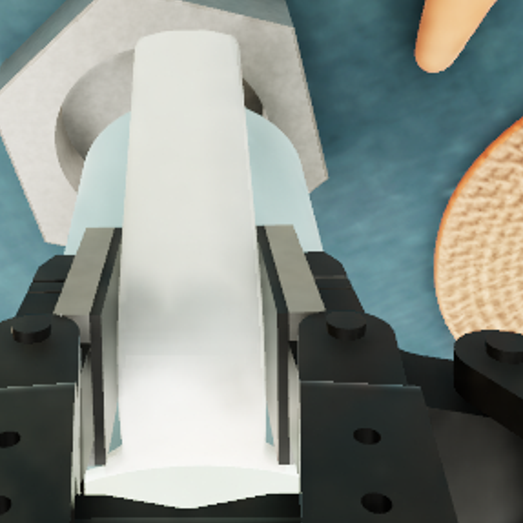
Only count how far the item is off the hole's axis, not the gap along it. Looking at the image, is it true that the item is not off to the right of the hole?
No
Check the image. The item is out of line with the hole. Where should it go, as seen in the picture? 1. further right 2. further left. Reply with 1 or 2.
2
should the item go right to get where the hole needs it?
no
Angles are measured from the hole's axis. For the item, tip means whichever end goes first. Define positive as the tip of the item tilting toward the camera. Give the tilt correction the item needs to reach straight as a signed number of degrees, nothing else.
-12
